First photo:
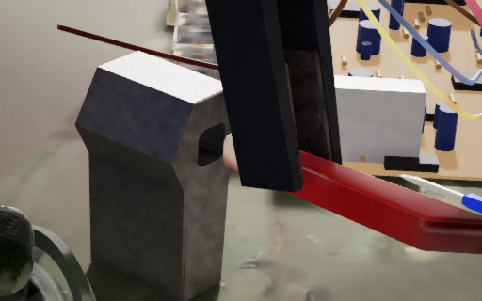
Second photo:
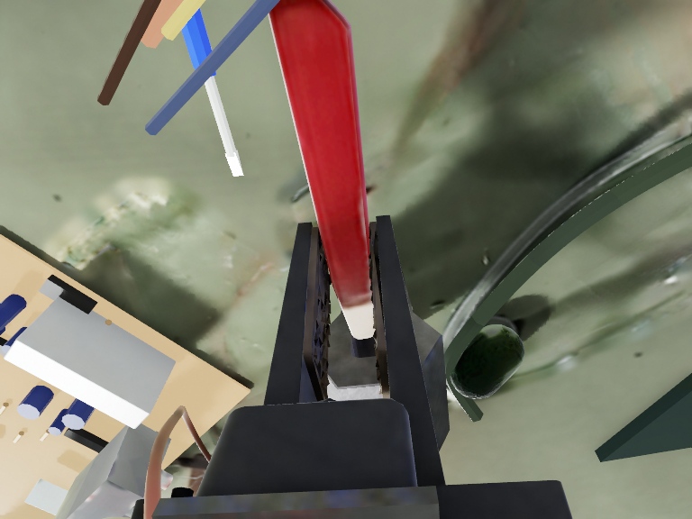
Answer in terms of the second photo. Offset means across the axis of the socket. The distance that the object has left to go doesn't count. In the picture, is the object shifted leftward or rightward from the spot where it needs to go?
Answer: It's shifted leftward.
